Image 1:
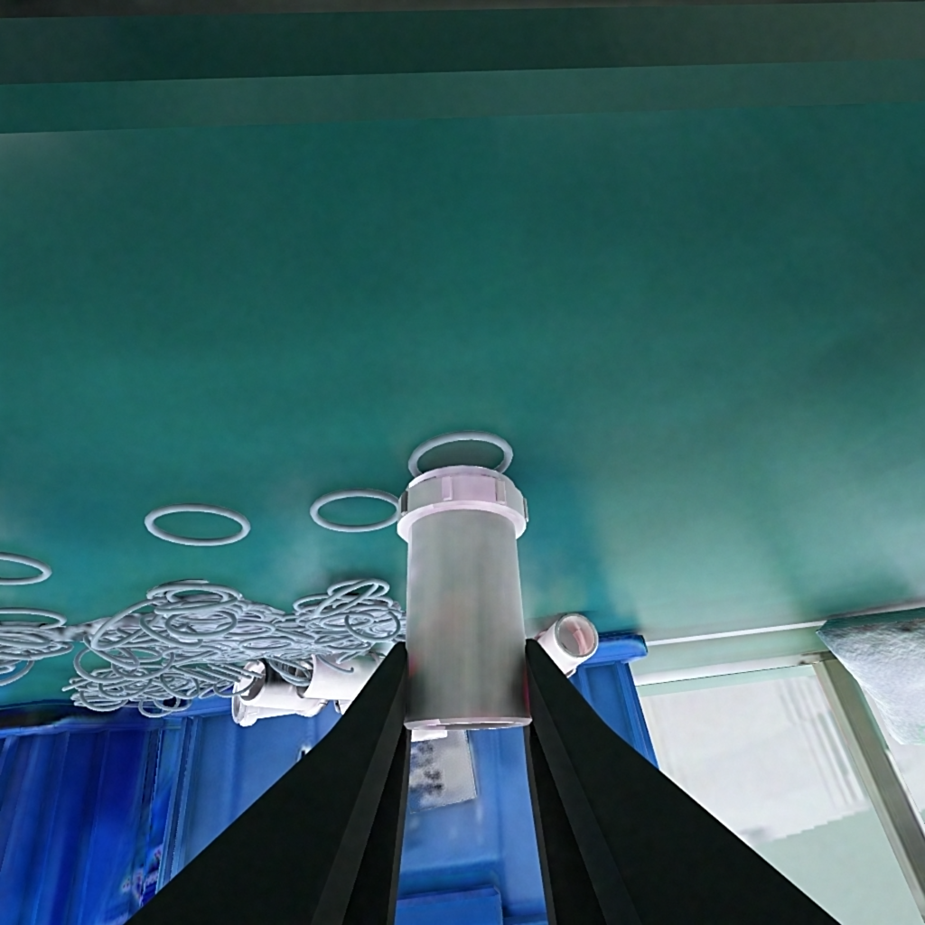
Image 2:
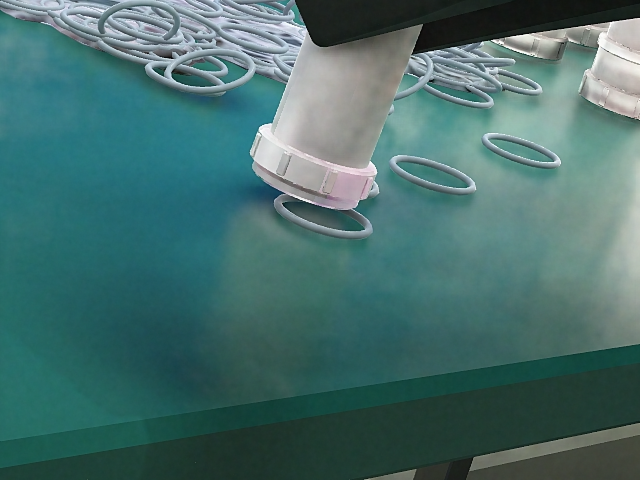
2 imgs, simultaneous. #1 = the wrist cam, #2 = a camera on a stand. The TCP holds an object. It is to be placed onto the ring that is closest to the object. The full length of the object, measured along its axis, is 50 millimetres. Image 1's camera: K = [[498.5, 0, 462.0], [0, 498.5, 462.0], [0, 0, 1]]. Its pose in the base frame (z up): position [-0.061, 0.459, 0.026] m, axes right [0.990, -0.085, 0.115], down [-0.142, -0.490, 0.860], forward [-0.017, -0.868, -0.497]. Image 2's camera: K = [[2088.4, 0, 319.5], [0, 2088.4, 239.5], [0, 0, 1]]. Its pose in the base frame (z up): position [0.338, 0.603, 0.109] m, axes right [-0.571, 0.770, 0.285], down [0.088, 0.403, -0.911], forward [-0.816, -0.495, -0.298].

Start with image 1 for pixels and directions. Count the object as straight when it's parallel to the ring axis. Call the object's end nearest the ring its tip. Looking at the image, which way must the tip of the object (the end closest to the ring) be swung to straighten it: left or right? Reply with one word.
left
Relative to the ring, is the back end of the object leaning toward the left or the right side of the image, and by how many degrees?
Toward the left side, 4.8 degrees
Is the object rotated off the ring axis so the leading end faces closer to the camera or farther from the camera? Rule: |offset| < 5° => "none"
none
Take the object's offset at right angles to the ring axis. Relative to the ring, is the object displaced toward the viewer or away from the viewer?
Away from the viewer
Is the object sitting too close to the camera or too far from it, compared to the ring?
Too far
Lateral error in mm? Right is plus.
-1 mm
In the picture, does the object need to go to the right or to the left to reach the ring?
It needs to go to the right.
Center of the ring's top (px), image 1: x=461, y=464
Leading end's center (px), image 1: x=460, y=491
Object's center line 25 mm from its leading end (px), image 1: x=463, y=594
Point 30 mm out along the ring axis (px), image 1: x=478, y=593
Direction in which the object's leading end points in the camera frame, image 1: [-0.03, -0.86, 0.51]
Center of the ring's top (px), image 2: x=324, y=212
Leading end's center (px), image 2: x=303, y=188
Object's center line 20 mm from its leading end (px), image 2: x=333, y=110
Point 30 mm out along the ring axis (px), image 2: x=361, y=93
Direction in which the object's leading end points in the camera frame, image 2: [-0.35, 0.91, 0.24]
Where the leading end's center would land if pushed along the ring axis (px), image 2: x=300, y=198
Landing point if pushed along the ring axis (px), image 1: x=459, y=481
